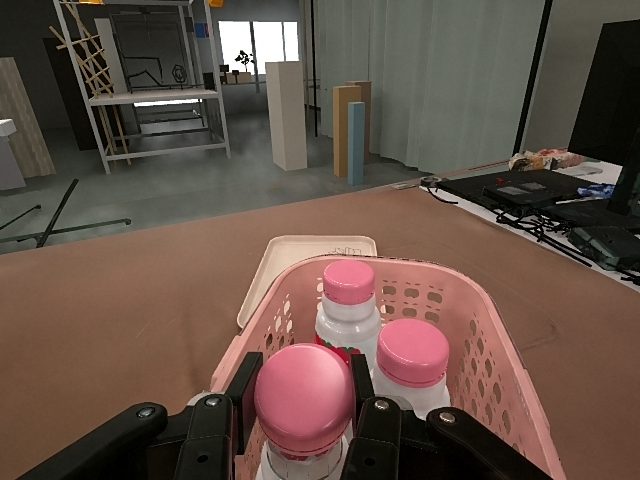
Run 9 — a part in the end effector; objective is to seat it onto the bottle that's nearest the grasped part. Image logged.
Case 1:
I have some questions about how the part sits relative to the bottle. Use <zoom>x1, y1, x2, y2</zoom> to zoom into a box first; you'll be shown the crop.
<zoom>210, 300, 390, 480</zoom>
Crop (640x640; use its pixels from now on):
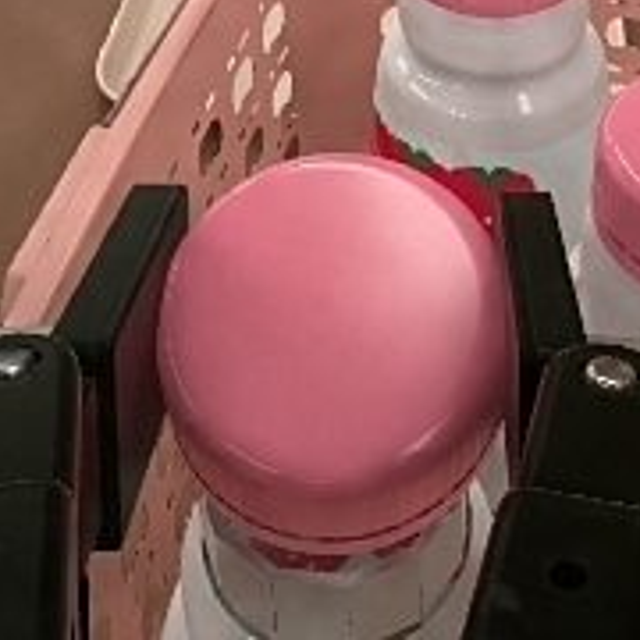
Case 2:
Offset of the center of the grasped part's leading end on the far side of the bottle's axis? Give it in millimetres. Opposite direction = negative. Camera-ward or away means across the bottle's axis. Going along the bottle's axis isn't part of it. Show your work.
Leading end at (338, 367), bottle at (331, 447)
Gap along the axis ≈ 16.5 mm
Pushed straight on, it lands at (344, 457)
Its miss has a component of 11.8 px toward the camera
Scale that way ≈ 7.32 px/mm
Offset = 11.8 / 7.32 = 1.6 mm
=> -1.6
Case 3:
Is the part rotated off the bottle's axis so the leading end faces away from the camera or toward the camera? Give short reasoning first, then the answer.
Leading end at (338, 367)
10 mm back along its center line: (335, 326)
If it were straight, that would be at (334, 307)
The difference has a component of 17.1 px toward the camera
At about 7.18 px/mm, that's 17.1 / 7.18 = 2.4 mm
Its top leans asin(2.4 / 10) = 14° that way, so its leading end points away from the camera
=> away
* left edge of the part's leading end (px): (168, 386)
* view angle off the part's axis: 25°
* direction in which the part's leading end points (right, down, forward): [0.01, 0.76, 0.65]
